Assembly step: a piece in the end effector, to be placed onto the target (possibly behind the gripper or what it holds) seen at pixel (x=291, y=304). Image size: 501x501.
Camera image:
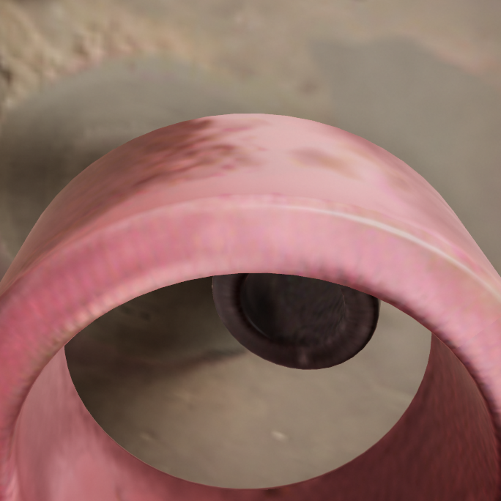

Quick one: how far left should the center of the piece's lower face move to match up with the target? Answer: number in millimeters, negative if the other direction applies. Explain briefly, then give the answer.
Leading end at (247, 339), target at (291, 304)
Gap along the axis ≈ 12.6 mm
Pushed straight on, it lands at (266, 288)
Its miss has a component of 28.8 px left
Scale that way ≈ 6.23 px/mm
Offset = 28.8 / 6.23 = 4.6 mm
Answer: -4.6
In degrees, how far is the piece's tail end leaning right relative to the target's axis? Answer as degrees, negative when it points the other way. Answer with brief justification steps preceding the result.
Leading end at (247, 339)
20 mm back along its center line: (251, 436)
If it were straight, that would be at (206, 446)
The difference has a component of 39.3 px right
At about 8.33 px/mm, that's 39.3 / 8.33 = 4.7 mm
Its tail end leans asin(4.7 / 20) = 14° that way, so its leading end points left
Answer: +14
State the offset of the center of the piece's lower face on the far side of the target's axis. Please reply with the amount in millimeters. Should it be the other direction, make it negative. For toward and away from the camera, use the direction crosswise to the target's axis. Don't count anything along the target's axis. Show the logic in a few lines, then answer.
Leading end at (247, 339), target at (291, 304)
Gap along the axis ≈ 12.6 mm
Pushed straight on, it lands at (266, 288)
Its miss has a component of 5.7 px closer to the camera
Scale that way ≈ 4.9 px/mm
Offset = 5.7 / 4.9 = 1.2 mm
Answer: -1.2
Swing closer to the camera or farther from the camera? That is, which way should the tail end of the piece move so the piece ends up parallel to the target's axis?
Farther
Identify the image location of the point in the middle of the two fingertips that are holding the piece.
(250, 403)
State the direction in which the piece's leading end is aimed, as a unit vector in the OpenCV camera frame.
[0.00, -0.30, 0.95]
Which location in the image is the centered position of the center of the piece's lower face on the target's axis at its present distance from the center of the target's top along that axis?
(274, 356)
